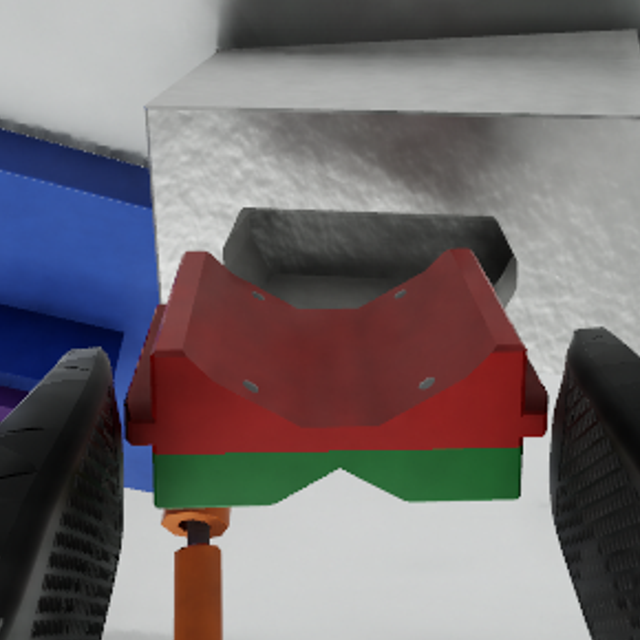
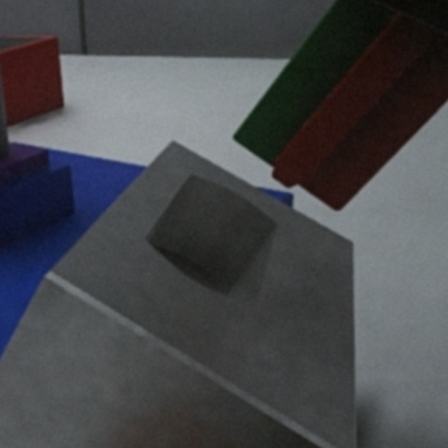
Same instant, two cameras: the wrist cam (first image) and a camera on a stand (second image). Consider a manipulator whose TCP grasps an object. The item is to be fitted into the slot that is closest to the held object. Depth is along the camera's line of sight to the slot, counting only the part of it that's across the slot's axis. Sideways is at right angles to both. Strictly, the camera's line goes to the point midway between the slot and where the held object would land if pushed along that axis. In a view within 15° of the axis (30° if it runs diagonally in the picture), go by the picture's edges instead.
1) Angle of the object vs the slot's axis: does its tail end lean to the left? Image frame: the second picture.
No
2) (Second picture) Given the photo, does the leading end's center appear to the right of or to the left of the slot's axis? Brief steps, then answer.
Leading end at (312, 125), slot at (218, 230)
Gap along the axis ≈ 23.1 mm
Pushed straight in, it lands at (237, 236)
Its miss has a component of 18.3 px to the right
Scale that way ≈ 5.62 px/mm
Offset = 18.3 / 5.62 = 3.3 mm
Answer: Right
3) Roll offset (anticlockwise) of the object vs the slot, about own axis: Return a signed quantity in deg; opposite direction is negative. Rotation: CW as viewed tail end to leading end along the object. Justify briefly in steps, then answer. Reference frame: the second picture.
Across its leading end, its midline runs from (265, 93) to (360, 158)
Matched to the slot, that would run from (264, 93) to (361, 157)
So it's rolled about 2° clockwise
Answer: -2
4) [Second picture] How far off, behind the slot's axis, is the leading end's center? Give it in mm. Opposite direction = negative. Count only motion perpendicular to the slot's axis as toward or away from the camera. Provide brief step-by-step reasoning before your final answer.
The second picture: leading end at (312, 125), slot at (218, 230)
The first picture: leading end at (328, 310), slot at (367, 268)
Let g be the gap along the axis, d the offset away from the second picture's camera, and s the offset to the right in the second picture
s ≈ 3.3 mm
In the second picture it looks 22.6 mm out along the axis: 0.94 g + 0.33 d = 22.6
In the first picture it looks -3.2 mm across the axis (right is positive): -0.96 d - 0.28 s = -3.2
Solving: g = 23.2 mm, d = 2.4 mm
Answer: 2.4
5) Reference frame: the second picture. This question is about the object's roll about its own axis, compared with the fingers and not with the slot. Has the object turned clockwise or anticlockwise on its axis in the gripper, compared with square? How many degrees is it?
1 deg clockwise
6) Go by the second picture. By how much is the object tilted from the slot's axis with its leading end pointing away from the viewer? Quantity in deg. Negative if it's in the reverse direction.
13
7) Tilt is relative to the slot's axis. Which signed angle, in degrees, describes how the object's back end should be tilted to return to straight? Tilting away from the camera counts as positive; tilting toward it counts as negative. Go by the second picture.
+13°
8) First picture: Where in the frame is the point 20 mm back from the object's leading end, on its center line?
(334, 368)
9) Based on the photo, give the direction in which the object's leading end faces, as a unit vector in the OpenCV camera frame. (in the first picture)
[-0.07, -0.17, 0.98]
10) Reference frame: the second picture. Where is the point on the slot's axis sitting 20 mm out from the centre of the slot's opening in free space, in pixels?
(282, 134)
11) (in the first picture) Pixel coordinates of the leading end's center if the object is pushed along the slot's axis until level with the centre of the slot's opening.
(353, 248)
